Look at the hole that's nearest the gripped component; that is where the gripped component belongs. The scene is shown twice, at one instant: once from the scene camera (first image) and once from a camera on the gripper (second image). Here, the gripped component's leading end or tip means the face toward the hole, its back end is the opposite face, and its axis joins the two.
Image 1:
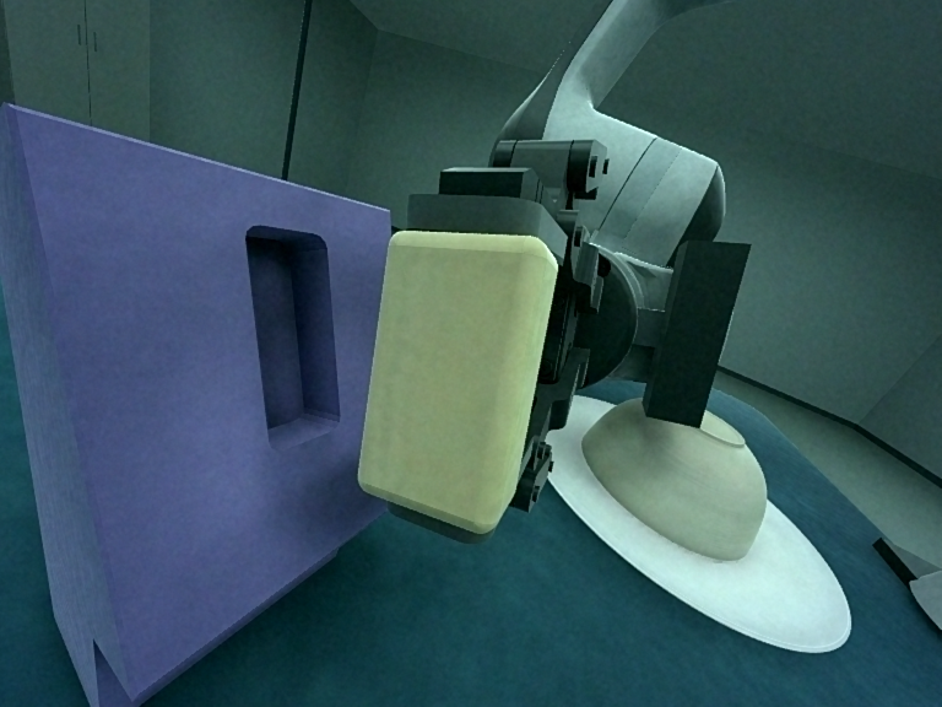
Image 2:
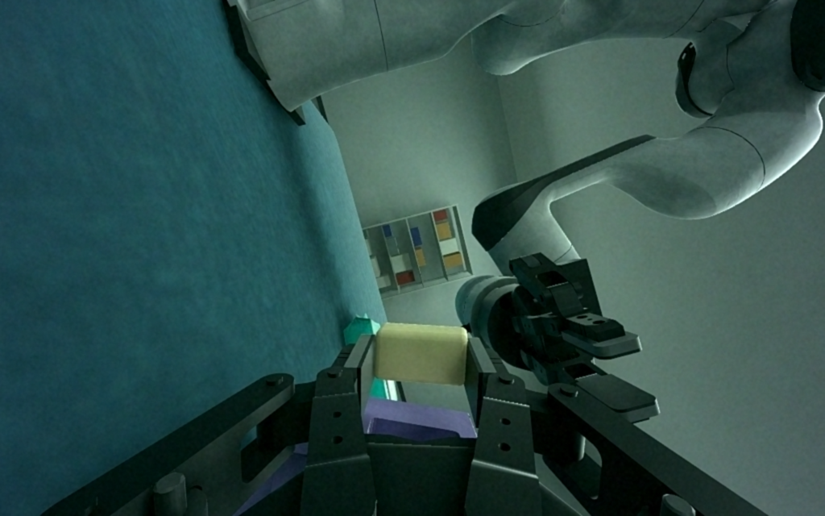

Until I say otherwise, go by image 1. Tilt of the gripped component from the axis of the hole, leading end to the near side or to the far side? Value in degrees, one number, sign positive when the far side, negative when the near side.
-10

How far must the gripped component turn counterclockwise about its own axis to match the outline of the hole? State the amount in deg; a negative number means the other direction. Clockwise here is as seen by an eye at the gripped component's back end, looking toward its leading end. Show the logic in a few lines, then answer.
Across its leading end, its midline runs from x=377, y=473 to x=410, y=239
Matched to the hole, that would run from x=385, y=467 to x=402, y=236
So it's rolled about 7° clockwise
Answer: 7

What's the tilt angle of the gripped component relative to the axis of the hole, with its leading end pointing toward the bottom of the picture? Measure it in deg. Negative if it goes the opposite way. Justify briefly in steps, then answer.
Leading end at x=393, y=361
20 mm back along its center line: x=500, y=388
If it were straight, that would be at x=494, y=373
The difference has a component of 14.6 px toward the bottom of the picture
At about 6.61 px/mm, that's 14.6 / 6.61 = 2.2 mm
Its back end leans asin(2.2 / 20) = 6° that way, so its leading end points toward the top of the picture
Answer: -6

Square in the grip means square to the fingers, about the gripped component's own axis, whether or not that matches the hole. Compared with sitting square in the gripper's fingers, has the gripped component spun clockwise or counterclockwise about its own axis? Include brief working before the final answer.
Across its leading end, its midline runs from x=377, y=473 to x=410, y=239
Square in the fingers, that would run from x=385, y=468 to x=403, y=236
So it's rolled about 6° clockwise
Answer: clockwise

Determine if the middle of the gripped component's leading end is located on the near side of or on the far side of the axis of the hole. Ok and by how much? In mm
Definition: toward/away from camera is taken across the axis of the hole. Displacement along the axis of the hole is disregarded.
0.6 mm to the far side
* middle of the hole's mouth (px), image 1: x=299, y=340
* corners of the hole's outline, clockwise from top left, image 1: x=243, y=222, x=326, y=235, x=341, y=427, x=270, y=455
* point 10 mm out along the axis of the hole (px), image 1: x=330, y=343
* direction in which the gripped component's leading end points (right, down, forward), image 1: [-0.91, -0.20, 0.35]
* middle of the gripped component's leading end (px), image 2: x=419, y=377
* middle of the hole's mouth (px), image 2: x=415, y=433
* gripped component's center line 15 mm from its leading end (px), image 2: x=420, y=347
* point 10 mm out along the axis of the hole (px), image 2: x=418, y=412
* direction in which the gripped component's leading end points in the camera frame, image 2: [-0.01, 0.99, 0.10]
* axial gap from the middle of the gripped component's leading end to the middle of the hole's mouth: 26.8 mm
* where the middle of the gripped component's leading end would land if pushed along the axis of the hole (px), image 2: x=410, y=432
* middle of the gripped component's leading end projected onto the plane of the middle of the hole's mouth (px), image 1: x=301, y=350
